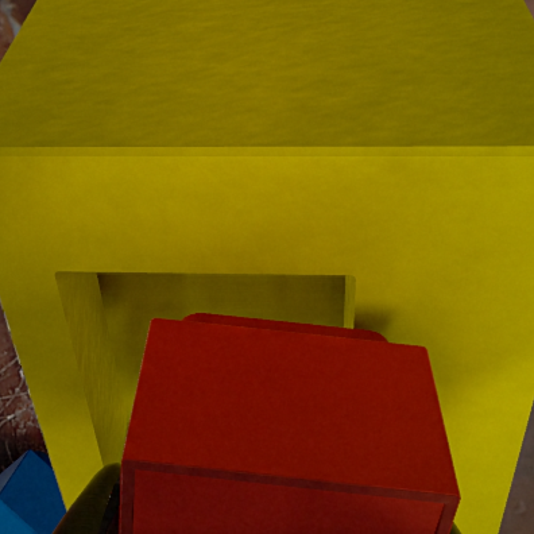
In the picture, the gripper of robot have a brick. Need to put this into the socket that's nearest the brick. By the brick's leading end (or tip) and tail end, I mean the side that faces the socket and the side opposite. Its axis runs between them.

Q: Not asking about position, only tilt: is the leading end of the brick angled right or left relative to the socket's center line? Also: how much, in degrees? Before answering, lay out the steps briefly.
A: Leading end at (267,438)
10 mm back along its center line: (266,507)
If it were straight, that would be at (265,512)
The difference has a component of 0.5 px right
At about 8.15 px/mm, that's 0.5 / 8.15 = 0.1 mm
Its tail end leans asin(0.1 / 10) = 1° that way, so its leading end points left
Answer: Left, 1°
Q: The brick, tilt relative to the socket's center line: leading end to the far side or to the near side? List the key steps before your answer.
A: If it were straight, the brick would be seen about 57° from end-on
It's seen about 51° from end-on
Its tail end leans 57 - 51 = 6° to the near side, so its leading end points to the far side
Answer: Far side
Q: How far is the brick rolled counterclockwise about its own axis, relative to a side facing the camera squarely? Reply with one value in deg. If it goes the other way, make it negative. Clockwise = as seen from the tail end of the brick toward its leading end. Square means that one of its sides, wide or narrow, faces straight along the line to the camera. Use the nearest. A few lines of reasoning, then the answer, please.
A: Across its leading end, its midline runs from (169,427) to (366,449)
Square to the camera, that would run from (169,434) to (367,442)
So it's rolled about 5° clockwise
Answer: -5
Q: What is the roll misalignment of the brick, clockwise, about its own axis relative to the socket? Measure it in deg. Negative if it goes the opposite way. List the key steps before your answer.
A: Across its leading end, its midline runs from (169,427) to (366,449)
Matched to the socket, that would run from (169,436) to (367,440)
So it's rolled about 7° clockwise
Answer: 7
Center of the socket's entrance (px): (216,406)
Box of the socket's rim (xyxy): [53, 271, 356, 513]
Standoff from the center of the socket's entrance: 4.4 mm
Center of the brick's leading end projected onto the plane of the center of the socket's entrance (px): (268,409)
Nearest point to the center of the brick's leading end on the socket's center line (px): (213,435)
